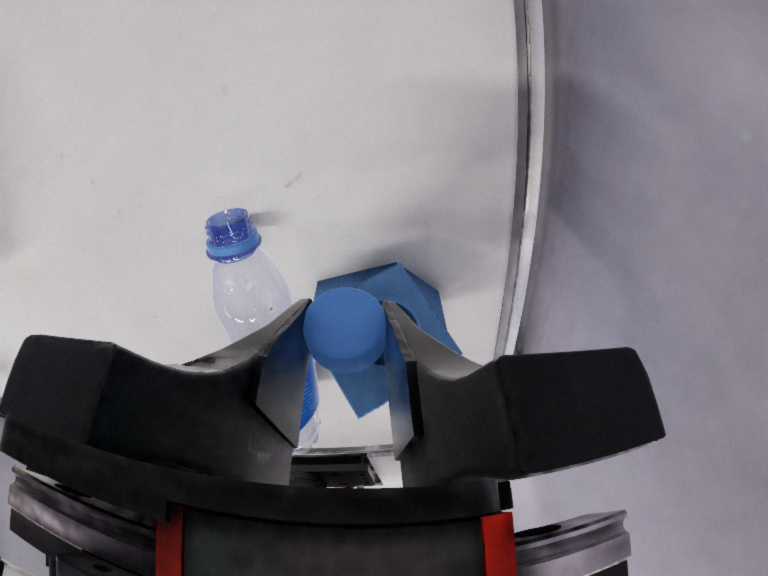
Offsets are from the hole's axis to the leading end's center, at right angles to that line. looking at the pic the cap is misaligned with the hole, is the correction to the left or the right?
to the right
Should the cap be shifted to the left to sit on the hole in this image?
No
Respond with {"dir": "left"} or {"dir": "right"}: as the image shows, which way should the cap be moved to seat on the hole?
{"dir": "right"}
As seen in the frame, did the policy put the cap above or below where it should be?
Below
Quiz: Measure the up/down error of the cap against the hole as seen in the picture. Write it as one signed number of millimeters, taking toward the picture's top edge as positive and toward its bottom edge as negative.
-11.3 mm
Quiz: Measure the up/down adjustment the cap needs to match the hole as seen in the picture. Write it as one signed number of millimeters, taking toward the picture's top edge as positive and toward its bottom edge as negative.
+11.3 mm
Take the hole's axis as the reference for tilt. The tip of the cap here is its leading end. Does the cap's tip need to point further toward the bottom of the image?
No
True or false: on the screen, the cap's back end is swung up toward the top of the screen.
True
